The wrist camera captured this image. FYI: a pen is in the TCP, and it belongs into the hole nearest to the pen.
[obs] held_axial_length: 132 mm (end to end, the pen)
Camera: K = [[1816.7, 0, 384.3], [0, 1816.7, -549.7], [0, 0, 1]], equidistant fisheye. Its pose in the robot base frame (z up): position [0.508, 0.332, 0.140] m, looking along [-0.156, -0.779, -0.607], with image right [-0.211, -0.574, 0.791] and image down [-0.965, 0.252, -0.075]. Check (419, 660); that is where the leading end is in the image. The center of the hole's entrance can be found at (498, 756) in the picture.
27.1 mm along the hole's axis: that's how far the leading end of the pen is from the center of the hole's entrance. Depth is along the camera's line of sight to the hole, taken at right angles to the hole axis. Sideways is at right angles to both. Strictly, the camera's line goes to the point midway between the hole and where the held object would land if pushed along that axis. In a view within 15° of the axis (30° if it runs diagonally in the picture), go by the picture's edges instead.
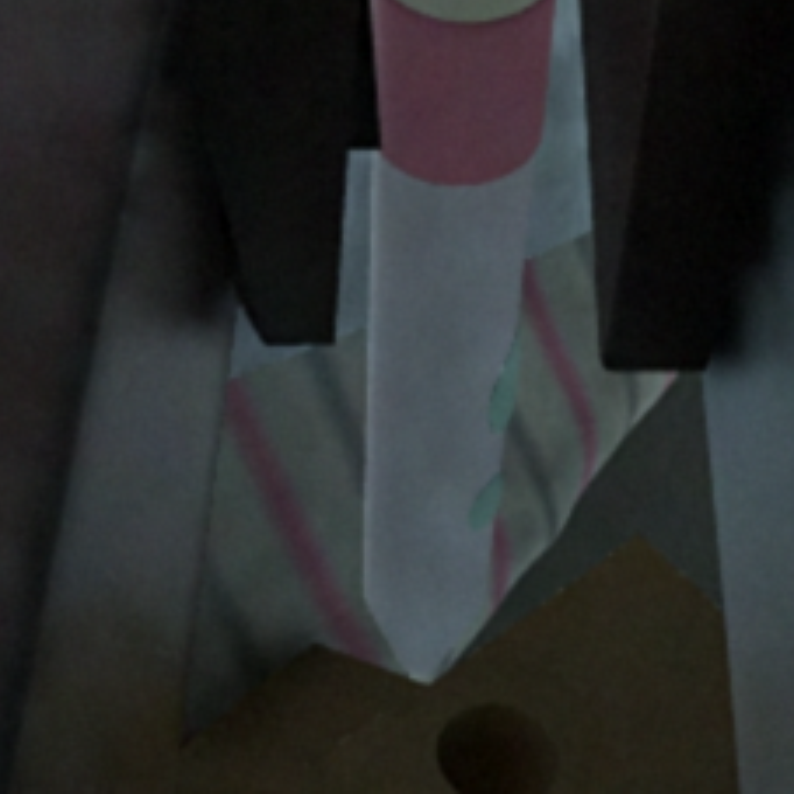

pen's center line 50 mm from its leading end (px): (446, 268)
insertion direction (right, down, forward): [-0.18, 0.89, 0.42]
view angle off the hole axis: 26.7 deg
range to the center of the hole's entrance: 18.0 cm
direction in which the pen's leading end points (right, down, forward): [-0.02, 0.92, 0.40]
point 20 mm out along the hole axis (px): (551, 667)
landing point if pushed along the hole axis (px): (360, 782)
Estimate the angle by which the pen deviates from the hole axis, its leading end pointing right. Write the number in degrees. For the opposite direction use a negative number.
+9.0
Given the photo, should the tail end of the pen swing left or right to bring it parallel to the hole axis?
right
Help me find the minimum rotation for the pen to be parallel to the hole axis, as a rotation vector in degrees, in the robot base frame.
[2, -9, -3]
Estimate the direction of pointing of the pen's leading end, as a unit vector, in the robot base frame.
[-0.94, -0.07, -0.33]
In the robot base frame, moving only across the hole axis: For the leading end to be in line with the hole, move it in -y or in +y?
-y
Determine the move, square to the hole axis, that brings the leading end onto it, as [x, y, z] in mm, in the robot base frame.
[-3.7, -10.2, 7.3]
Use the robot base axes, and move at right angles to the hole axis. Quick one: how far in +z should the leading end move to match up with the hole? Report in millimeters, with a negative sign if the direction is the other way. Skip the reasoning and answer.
+7
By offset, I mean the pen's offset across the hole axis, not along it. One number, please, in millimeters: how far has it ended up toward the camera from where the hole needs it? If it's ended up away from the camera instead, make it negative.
+9 mm
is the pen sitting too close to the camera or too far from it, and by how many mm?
too close to the camera, 9 mm
